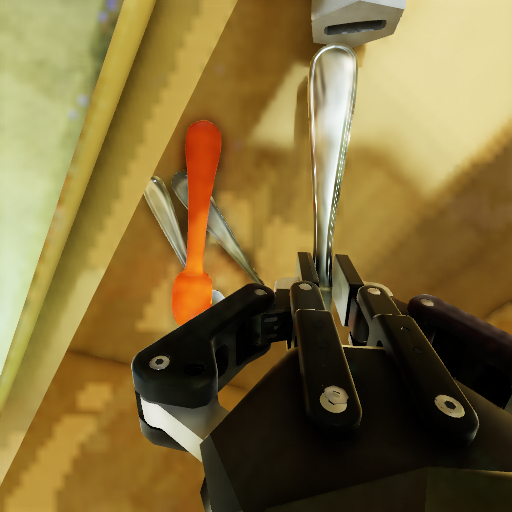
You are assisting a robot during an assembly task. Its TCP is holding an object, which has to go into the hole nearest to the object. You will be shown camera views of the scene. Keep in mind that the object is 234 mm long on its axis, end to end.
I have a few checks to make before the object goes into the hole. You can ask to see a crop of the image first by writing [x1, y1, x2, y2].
[160, 0, 470, 310]
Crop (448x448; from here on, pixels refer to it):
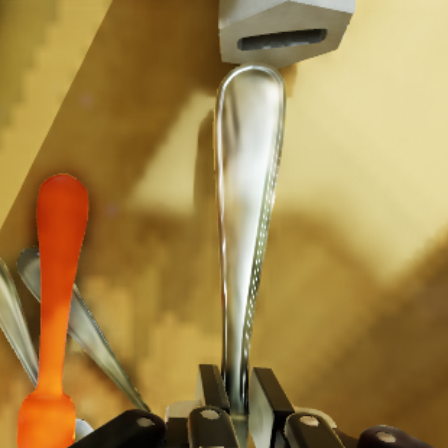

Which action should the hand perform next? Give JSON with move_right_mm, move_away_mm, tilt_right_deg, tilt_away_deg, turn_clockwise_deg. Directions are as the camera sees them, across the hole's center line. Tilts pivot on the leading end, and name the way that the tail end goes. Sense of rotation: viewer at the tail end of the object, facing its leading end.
{"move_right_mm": 8.2, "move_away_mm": -7.0, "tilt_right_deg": 1, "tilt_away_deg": 0, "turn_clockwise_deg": 0}

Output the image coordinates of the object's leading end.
(252,65)

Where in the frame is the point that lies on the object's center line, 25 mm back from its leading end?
(247,150)

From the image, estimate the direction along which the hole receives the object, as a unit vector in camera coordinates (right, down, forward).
[-0.01, -0.98, -0.21]

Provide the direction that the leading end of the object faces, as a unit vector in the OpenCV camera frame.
[0.01, -0.98, -0.22]

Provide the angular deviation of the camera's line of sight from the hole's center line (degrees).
67

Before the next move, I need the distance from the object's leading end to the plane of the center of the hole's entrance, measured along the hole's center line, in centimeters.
0.32

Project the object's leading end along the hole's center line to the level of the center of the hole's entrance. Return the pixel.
(253,54)

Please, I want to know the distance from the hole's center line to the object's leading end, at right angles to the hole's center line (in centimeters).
1.08
